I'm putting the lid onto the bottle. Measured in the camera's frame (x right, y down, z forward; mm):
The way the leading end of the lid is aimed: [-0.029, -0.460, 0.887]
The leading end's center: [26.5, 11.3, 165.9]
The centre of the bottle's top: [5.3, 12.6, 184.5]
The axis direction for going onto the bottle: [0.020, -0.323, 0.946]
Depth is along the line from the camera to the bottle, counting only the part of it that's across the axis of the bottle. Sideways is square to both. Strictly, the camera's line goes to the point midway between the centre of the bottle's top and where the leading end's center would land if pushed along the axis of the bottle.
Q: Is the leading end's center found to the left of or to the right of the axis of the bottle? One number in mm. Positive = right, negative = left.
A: 22.5
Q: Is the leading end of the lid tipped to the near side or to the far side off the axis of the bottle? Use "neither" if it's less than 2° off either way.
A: Near side
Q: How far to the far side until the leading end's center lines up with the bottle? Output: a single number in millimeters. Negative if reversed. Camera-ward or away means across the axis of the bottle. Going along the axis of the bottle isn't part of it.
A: 3.1
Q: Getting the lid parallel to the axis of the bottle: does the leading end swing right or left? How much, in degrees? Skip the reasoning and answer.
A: 1° right
